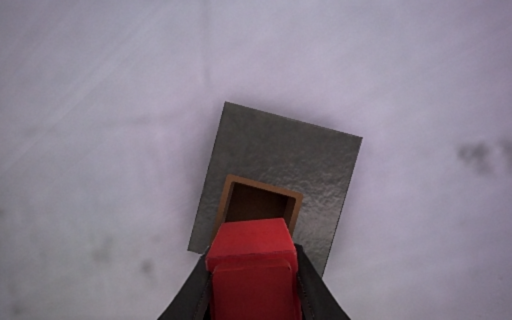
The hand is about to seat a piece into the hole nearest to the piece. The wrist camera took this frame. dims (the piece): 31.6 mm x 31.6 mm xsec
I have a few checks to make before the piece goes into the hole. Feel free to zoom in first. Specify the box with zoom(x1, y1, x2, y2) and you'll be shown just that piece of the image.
zoom(150, 100, 370, 320)
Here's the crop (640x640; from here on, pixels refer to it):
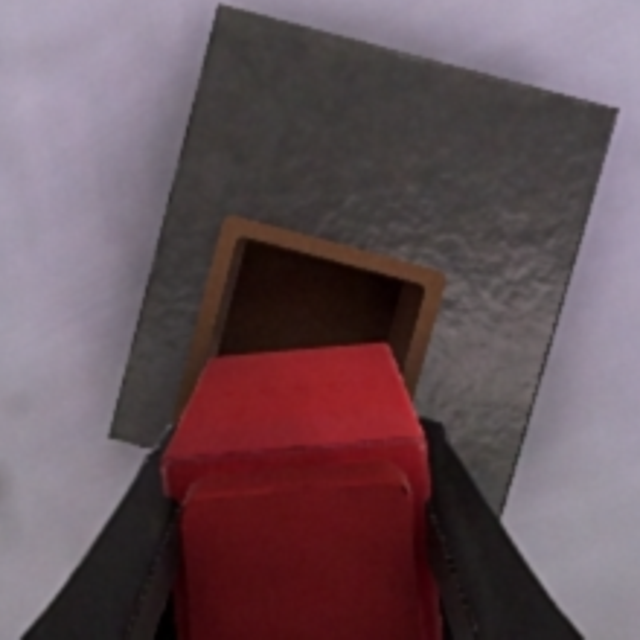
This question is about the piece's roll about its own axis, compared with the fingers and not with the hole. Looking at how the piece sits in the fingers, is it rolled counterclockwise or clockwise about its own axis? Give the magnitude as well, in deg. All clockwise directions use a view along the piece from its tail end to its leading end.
counterclockwise, 5°
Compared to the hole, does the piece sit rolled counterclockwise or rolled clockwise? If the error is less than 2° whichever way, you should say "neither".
counterclockwise
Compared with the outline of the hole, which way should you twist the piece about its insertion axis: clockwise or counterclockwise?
Twist it clockwise.
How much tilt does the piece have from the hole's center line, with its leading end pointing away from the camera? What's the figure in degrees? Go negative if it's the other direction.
0
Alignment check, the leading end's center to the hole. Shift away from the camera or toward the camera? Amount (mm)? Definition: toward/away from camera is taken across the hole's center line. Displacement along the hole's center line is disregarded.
toward, 13.2 mm
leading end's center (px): [305, 439]
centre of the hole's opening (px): [307, 353]
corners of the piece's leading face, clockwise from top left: [206, 357], [389, 341], [404, 520], [223, 535]
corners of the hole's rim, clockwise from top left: [237, 234], [427, 285], [375, 469], [189, 419]
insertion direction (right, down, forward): [0.02, -0.05, 1.00]
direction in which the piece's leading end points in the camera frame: [0.00, -0.05, 1.00]
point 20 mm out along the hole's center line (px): [304, 395]
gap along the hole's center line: 6.0 mm
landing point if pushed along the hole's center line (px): [306, 424]
